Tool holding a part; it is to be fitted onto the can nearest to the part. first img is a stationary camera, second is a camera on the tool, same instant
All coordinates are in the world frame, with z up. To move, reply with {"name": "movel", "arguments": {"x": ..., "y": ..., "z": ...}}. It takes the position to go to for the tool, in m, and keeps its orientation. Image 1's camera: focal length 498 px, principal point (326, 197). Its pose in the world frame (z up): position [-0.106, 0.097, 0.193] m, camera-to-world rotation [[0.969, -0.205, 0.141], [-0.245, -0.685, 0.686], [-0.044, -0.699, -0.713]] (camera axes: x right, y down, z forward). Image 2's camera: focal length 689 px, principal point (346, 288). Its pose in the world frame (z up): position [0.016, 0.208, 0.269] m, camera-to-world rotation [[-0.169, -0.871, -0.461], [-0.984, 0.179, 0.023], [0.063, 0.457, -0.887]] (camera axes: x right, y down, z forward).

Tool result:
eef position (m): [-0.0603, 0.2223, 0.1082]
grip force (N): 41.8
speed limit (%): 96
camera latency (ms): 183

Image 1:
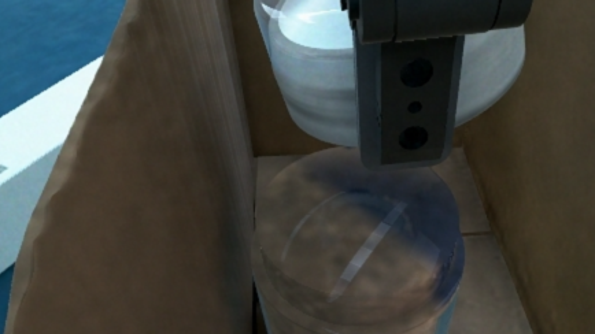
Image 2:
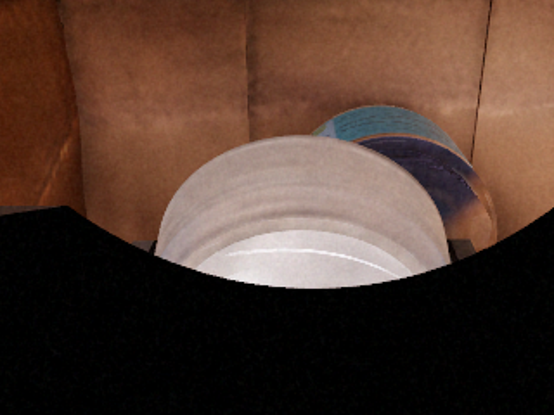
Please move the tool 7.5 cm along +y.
{"name": "movel", "arguments": {"x": -0.0603, "y": 0.2973, "z": 0.1082}}
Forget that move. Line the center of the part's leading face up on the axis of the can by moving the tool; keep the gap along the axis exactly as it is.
{"name": "movel", "arguments": {"x": -0.0810, "y": 0.1975, "z": 0.1082}}
